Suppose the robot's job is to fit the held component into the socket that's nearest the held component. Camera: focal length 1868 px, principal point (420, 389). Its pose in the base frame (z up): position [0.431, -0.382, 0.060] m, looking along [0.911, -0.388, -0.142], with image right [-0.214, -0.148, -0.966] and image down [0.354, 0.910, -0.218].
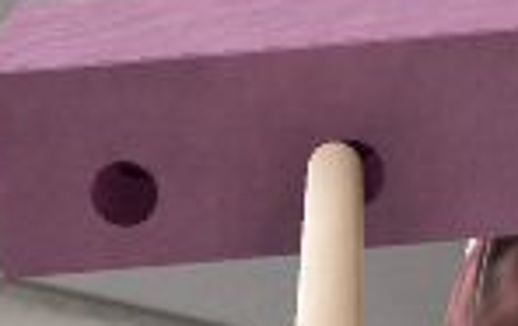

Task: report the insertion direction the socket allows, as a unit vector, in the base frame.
[0.71, -0.70, 0.00]
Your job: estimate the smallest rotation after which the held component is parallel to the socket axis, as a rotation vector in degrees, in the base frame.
[-1, -1, 0]
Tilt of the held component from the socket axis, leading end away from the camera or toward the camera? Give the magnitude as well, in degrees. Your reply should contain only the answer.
1° away
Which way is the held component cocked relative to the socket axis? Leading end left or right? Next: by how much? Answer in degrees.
1° right
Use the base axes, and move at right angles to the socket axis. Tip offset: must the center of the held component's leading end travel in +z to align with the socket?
No
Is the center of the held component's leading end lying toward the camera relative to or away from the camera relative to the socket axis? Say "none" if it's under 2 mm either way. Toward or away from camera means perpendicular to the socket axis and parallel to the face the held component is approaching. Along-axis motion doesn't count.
none
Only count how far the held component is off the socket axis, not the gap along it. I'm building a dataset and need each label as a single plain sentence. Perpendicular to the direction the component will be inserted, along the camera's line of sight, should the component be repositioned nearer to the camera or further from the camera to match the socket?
It should be repositioned further from the camera.
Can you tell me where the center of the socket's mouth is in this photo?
(350, 174)
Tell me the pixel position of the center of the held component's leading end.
(335, 166)
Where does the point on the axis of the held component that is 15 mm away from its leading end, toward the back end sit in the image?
(334, 224)
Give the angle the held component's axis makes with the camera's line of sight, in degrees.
16
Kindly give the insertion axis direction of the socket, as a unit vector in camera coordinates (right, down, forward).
[-0.05, -0.39, 0.92]
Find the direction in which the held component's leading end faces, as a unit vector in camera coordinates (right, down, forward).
[-0.04, -0.38, 0.92]
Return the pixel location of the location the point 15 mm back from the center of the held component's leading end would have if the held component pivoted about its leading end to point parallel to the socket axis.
(336, 226)
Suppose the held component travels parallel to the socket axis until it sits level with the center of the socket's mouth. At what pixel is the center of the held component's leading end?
(335, 157)
